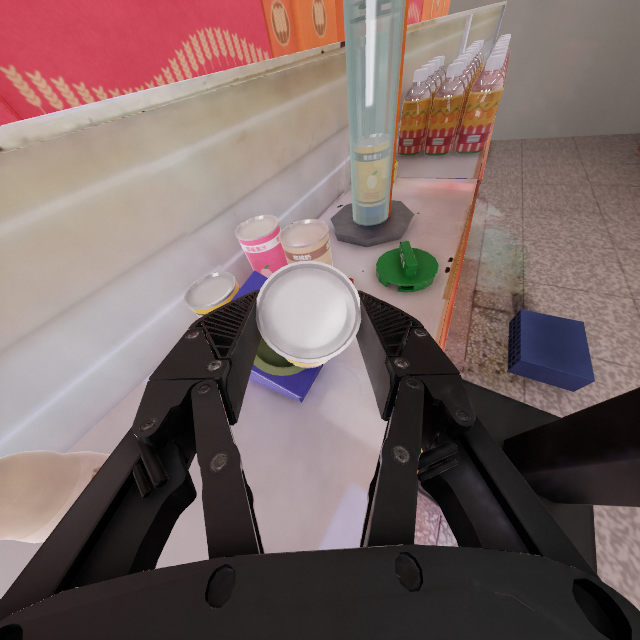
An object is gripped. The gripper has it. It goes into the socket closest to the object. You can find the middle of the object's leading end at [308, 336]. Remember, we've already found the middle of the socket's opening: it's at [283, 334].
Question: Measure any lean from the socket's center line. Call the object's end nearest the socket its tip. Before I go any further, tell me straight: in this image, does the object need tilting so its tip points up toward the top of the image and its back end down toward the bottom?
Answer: No
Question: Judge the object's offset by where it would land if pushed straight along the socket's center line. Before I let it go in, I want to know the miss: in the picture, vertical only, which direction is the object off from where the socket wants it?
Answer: Down
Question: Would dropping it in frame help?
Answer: No
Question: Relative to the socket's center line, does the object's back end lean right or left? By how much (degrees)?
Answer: Left, 9 degrees
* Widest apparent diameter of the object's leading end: 62 px
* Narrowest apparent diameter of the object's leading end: 60 px
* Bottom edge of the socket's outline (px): [282, 367]
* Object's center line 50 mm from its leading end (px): [308, 325]
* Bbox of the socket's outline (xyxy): [250, 304, 315, 367]
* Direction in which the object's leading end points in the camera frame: [-0.05, 0.25, 0.97]
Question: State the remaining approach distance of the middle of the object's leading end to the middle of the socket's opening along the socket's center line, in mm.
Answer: Unclear when looking along the axis: about 0 to 23 mm. A look from the side would help.
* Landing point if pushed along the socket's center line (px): [307, 338]
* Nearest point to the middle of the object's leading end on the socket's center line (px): [284, 332]
